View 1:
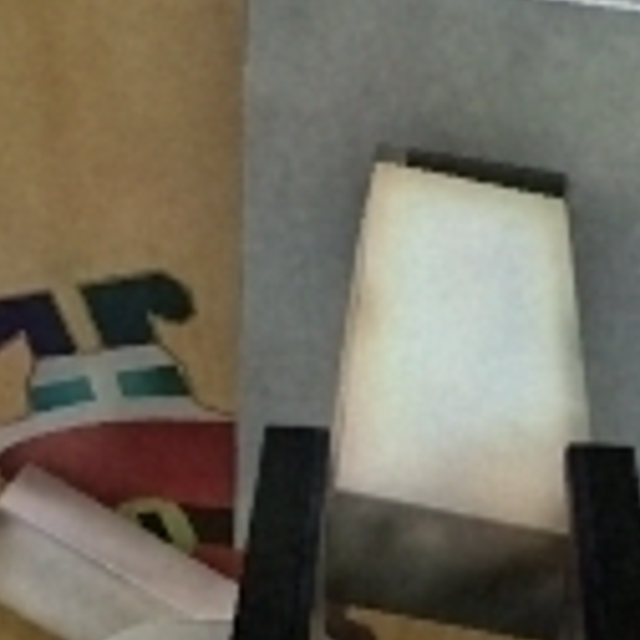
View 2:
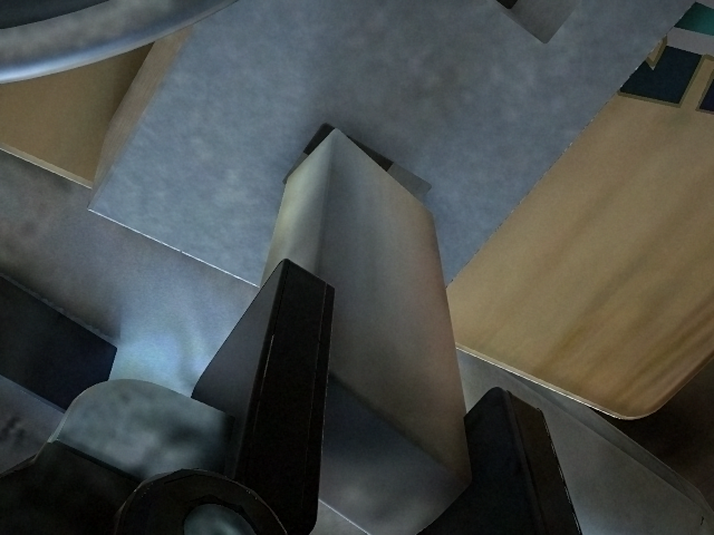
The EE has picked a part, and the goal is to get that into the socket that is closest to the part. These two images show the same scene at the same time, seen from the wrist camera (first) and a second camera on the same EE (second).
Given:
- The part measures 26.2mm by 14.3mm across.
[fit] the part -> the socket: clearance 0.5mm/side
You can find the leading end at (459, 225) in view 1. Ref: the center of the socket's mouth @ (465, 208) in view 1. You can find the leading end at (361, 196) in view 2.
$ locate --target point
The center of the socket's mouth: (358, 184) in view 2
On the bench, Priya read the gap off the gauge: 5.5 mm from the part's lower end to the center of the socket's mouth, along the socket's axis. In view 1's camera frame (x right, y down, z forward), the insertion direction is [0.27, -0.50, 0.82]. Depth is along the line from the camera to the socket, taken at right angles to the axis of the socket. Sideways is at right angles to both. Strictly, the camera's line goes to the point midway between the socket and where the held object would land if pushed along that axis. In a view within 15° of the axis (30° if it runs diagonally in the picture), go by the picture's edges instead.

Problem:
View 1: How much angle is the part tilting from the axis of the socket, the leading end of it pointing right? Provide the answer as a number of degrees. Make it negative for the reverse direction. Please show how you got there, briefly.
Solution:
Leading end at (459, 225)
50 mm back along its center line: (455, 427)
If it were straight, that would be at (362, 414)
The difference has a component of 88.3 px right
At about 9.03 px/mm, that's 88.3 / 9.03 = 9.8 mm
Its tail end leans asin(9.8 / 50) = 11° that way, so its leading end points left
Final answer: -11
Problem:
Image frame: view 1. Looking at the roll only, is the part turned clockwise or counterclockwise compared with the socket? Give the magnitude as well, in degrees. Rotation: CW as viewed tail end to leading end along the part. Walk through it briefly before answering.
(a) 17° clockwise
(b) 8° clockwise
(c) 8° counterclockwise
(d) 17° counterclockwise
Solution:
Across its leading end, its midline runs from (365, 206) to (553, 245)
Matched to the socket, that would run from (363, 218) to (555, 233)
So it's rolled about 8° clockwise
Final answer: b
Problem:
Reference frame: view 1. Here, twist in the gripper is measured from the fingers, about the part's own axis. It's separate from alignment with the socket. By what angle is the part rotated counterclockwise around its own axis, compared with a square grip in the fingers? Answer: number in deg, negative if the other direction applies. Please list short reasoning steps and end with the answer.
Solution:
Across its leading end, its midline runs from (365, 206) to (553, 245)
Square in the fingers, that would run from (363, 220) to (556, 231)
So it's rolled about 9° clockwise
Final answer: -9
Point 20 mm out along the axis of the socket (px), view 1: (432, 272)
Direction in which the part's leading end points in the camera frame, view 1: [0.07, -0.53, 0.85]
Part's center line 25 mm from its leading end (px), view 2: (359, 254)
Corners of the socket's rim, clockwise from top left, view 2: (324, 121), (433, 185), (389, 240), (281, 182)
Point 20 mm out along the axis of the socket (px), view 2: (375, 237)
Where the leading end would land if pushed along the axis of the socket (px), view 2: (356, 182)
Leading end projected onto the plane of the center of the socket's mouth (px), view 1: (468, 209)
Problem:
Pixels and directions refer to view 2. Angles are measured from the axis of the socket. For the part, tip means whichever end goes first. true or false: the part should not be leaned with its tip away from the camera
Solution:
true
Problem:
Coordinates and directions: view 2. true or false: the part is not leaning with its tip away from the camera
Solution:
false
